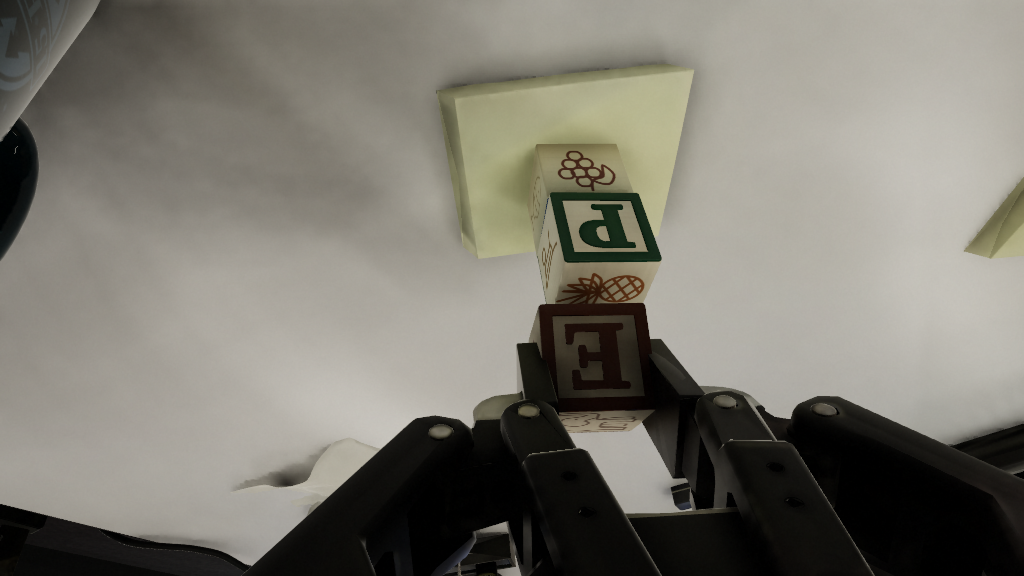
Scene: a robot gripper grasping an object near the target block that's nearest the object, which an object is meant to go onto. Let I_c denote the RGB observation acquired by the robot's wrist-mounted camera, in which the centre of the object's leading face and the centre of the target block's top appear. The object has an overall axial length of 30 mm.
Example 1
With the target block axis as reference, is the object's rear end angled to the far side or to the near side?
far side

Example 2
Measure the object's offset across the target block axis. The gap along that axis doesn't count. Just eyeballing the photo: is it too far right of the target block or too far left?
It's too far left.

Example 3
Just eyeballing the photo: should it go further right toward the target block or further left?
It should go further right.

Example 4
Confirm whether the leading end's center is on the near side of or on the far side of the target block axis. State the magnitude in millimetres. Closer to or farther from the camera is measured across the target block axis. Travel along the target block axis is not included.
2.8 mm to the near side

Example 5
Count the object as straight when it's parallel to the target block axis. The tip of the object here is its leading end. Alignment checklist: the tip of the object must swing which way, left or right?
left

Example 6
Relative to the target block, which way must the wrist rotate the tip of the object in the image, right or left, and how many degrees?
Left, 7 degrees

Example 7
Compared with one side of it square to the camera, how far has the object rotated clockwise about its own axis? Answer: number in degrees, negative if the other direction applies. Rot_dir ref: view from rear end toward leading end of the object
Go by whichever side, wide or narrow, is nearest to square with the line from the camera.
12

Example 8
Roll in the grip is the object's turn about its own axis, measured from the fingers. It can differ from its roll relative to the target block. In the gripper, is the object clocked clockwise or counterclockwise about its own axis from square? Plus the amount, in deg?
2° clockwise

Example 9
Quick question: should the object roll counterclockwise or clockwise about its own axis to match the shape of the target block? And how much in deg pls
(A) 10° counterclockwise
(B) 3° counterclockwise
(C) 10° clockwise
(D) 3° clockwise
D

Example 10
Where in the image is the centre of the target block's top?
(603, 292)

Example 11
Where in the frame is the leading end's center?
(582, 322)

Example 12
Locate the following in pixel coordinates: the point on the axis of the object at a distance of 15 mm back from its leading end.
(587, 371)

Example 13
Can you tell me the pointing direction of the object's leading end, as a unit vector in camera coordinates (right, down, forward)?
[-0.04, -0.91, 0.41]

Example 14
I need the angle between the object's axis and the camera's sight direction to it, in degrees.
70

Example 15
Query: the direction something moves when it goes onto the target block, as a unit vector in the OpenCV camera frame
[-0.11, -0.77, 0.63]

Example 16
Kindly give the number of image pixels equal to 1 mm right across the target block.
3.3

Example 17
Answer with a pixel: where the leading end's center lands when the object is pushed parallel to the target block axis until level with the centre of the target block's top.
(576, 293)

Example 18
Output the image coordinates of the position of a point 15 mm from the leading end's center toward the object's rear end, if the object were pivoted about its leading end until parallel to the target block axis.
(592, 365)
